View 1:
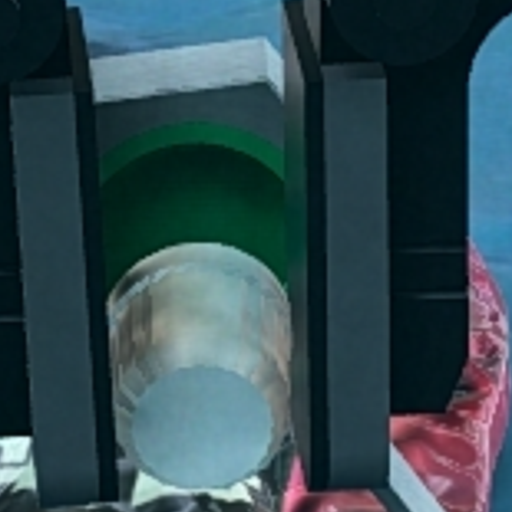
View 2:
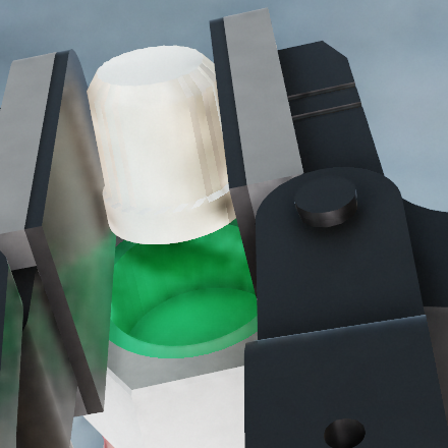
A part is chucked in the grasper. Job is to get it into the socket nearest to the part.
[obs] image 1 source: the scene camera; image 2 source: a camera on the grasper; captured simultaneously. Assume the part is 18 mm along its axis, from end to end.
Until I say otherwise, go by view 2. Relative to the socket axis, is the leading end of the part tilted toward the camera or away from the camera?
toward
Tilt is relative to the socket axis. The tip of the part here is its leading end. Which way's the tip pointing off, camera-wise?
Toward the camera.
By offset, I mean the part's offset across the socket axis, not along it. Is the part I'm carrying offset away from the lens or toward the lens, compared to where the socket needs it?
It's offset away from the lens.
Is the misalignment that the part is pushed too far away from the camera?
Yes
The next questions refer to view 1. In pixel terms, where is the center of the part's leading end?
(196, 323)
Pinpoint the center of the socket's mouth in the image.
(192, 253)
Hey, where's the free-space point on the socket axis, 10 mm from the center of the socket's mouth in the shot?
(192, 284)
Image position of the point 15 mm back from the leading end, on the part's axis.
(199, 410)
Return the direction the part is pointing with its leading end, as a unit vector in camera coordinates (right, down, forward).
[-0.07, -0.52, 0.85]
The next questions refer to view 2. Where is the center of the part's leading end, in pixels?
(178, 209)
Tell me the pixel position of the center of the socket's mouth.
(191, 281)
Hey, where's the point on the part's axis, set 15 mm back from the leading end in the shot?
(155, 87)
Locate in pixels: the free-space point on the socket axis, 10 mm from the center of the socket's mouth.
(177, 213)
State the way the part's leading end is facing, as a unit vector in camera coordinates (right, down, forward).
[0.17, 0.93, 0.34]
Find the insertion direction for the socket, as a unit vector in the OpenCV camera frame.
[0.15, 0.83, 0.54]
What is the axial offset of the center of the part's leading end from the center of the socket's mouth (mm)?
7 mm
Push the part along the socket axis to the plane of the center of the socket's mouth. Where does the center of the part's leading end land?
(188, 256)
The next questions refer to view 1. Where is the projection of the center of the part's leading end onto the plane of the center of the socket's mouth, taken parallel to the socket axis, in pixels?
(196, 301)
